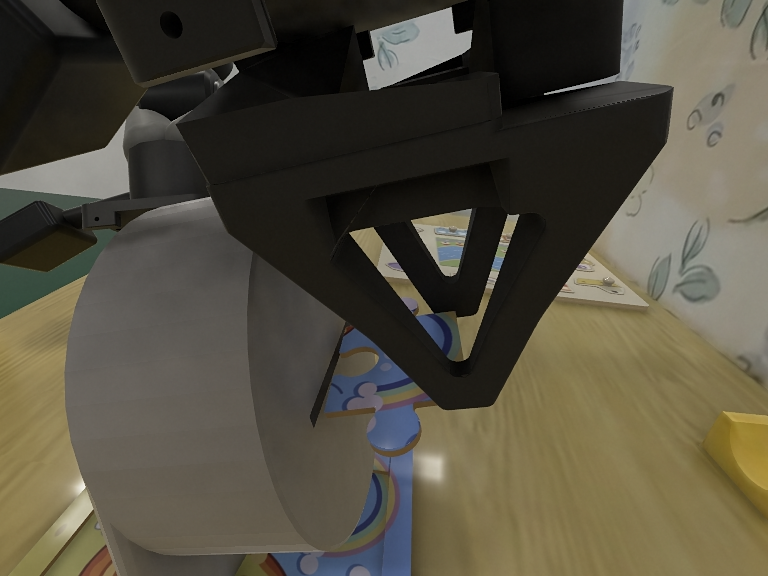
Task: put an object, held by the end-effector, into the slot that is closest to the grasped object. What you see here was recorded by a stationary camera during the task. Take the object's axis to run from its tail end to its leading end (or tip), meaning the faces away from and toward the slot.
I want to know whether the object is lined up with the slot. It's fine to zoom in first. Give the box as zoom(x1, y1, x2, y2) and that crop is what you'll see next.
zoom(160, 176, 560, 576)
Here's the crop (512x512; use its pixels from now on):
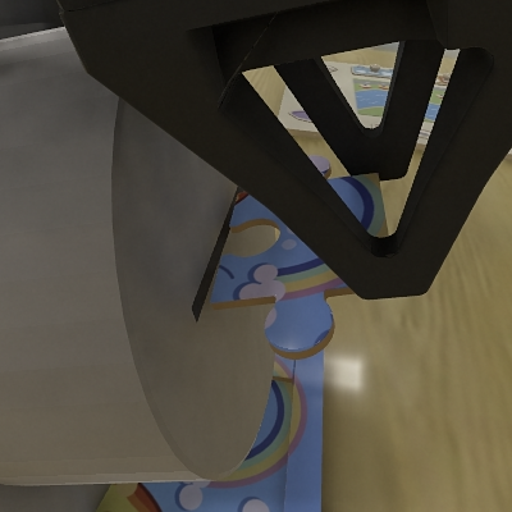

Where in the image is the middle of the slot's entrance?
(228, 221)

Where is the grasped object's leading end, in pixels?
(226, 243)

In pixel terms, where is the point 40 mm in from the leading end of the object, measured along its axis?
(377, 222)

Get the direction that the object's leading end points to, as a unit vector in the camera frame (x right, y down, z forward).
[-0.97, 0.17, 0.17]

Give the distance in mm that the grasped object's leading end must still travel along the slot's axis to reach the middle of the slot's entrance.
2 mm

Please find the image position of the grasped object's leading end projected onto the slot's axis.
(236, 220)

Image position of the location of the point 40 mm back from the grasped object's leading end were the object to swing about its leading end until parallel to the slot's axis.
(378, 226)

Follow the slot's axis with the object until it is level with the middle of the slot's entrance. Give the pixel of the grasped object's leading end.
(218, 244)

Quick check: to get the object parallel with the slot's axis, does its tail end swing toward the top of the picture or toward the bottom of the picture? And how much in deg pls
Down, 1°

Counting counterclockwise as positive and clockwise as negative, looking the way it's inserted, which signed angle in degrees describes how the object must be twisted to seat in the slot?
-6°

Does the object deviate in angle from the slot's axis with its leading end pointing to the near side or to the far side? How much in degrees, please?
0°

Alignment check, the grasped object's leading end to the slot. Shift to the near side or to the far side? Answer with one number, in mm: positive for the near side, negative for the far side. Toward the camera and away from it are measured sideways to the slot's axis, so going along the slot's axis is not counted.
-11

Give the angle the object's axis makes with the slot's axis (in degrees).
1°
